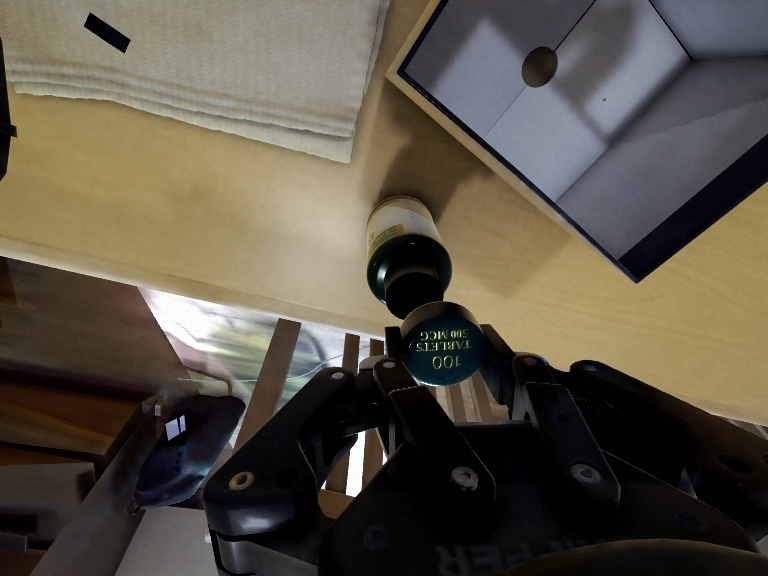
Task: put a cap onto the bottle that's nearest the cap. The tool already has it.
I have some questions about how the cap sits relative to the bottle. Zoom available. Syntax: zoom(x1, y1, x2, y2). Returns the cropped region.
zoom(340, 260, 510, 430)
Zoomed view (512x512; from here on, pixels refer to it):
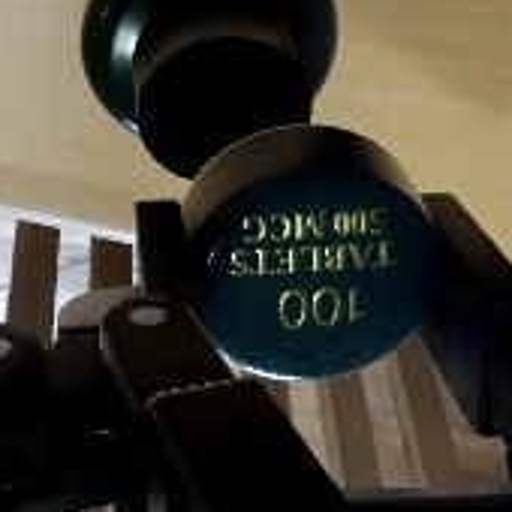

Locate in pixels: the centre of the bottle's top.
(224, 113)

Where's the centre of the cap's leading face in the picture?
(297, 226)

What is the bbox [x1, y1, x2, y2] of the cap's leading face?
[177, 122, 419, 320]

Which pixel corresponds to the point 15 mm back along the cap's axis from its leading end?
(312, 285)

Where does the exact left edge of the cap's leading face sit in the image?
(179, 252)

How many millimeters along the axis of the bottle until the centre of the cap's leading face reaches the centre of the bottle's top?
20.4 mm

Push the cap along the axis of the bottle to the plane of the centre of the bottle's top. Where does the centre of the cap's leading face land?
(277, 153)

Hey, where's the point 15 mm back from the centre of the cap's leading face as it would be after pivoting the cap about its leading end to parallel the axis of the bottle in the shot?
(315, 291)

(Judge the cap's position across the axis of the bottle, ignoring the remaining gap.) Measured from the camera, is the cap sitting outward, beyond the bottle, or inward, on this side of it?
Outward

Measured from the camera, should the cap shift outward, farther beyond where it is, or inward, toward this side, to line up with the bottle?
Inward

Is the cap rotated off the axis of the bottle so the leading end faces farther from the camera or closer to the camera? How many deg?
farther, 4°

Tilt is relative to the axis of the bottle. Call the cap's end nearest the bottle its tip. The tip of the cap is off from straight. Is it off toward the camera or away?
away

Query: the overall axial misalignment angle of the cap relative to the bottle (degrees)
5°
